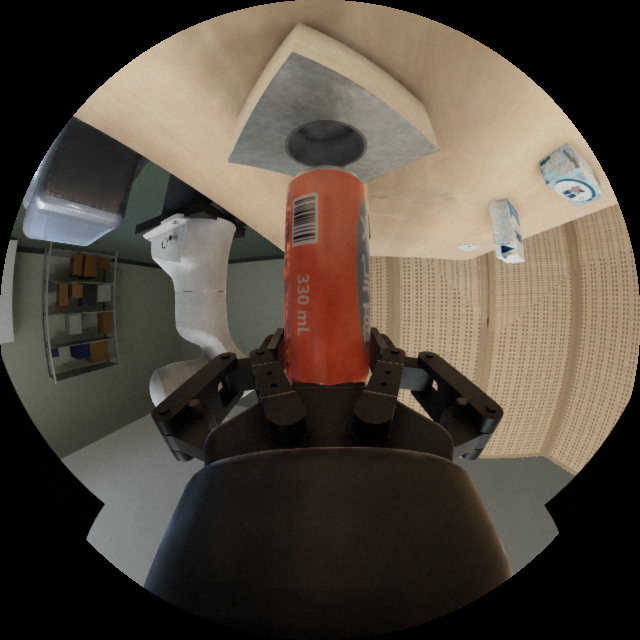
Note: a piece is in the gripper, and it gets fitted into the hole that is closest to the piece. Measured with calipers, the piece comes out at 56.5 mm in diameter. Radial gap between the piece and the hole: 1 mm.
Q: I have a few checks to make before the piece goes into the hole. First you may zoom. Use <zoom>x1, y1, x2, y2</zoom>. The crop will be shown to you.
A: <zoom>150, 50, 520, 420</zoom>
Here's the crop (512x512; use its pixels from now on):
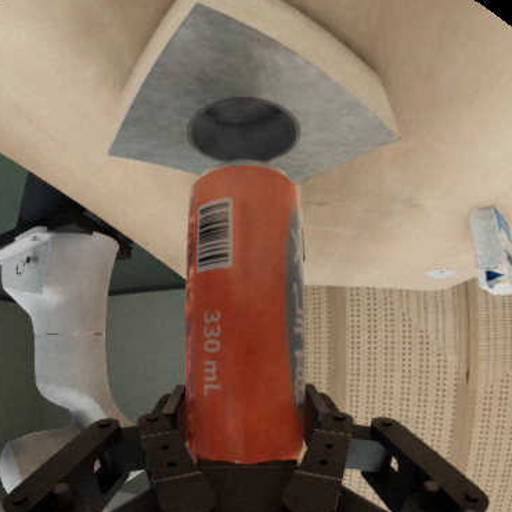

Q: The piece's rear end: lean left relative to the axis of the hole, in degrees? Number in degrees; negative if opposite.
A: +0.2

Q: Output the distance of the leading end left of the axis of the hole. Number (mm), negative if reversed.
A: 0

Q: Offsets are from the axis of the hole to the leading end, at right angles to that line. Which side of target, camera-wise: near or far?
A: Far.

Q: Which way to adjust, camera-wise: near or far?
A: Near.
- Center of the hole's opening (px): (243, 135)
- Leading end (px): (243, 184)
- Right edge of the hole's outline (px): (295, 136)
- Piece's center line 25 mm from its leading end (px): (244, 225)
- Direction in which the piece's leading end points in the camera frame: [0.00, -1.00, -0.05]
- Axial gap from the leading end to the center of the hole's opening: 33 mm
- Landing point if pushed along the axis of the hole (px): (242, 139)
